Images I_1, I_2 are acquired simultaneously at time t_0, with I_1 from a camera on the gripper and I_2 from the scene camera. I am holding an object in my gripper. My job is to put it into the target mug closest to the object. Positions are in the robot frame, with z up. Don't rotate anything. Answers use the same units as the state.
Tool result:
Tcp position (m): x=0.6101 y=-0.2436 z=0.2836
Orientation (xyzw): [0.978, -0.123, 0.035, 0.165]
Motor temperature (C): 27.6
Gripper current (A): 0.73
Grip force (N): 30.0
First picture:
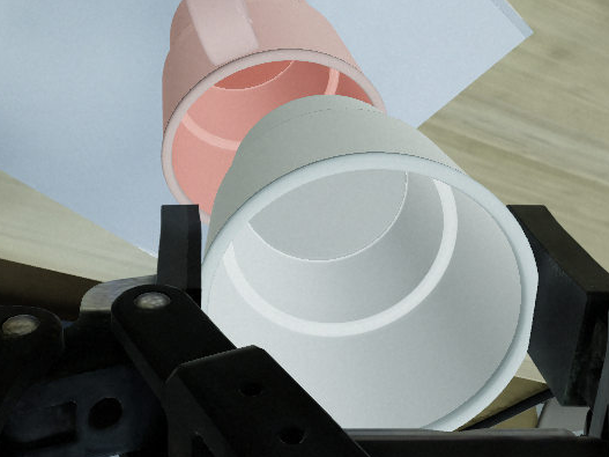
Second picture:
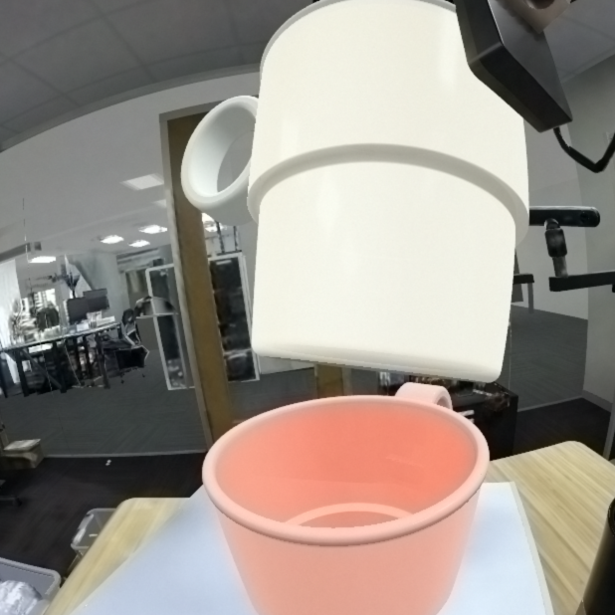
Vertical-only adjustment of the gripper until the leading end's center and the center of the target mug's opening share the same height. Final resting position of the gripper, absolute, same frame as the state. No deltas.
x=0.6101 y=-0.2436 z=0.2663
